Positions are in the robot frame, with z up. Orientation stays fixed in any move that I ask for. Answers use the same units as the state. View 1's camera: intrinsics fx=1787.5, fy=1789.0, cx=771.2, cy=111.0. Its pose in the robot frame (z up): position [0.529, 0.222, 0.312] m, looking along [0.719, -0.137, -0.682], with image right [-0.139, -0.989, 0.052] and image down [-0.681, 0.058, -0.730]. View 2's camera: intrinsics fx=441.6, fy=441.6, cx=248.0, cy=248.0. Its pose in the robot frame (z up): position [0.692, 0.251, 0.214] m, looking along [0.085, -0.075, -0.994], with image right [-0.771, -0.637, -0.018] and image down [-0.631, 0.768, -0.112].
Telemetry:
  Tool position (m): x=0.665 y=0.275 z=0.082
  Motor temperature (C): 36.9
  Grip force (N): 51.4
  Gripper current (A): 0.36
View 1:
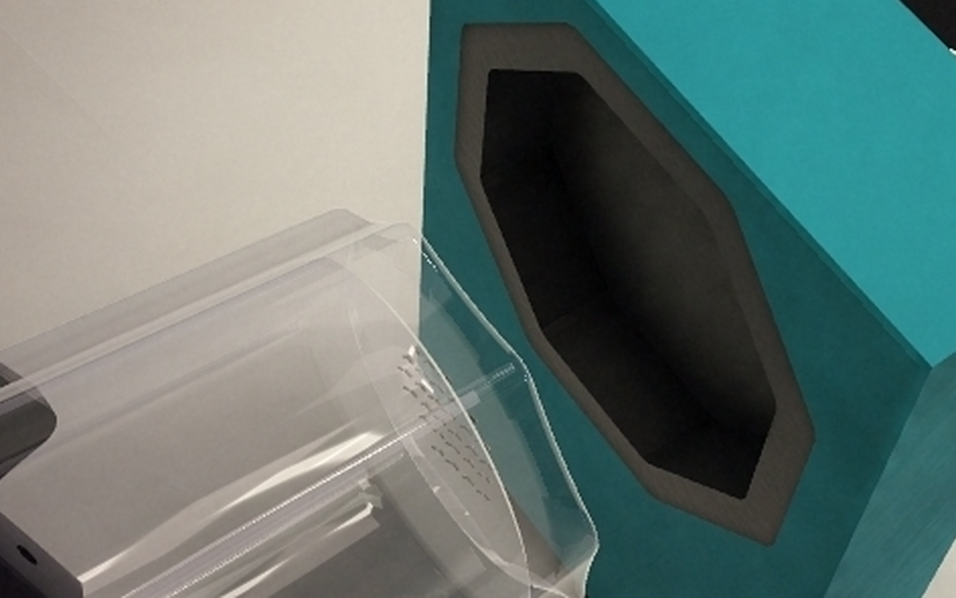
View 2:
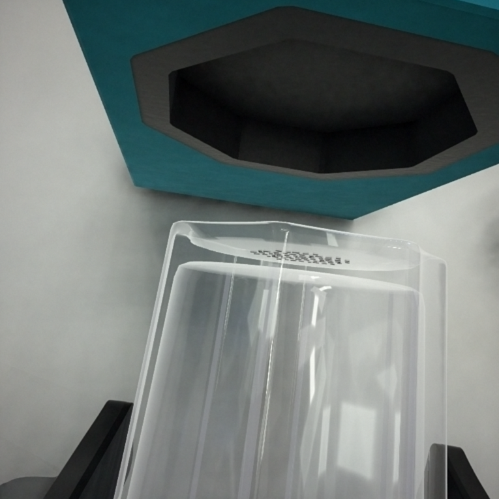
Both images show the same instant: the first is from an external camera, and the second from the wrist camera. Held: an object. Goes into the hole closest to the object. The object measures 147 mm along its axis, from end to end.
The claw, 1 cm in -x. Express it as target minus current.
x=-0.010 y=0.000 z=0.000
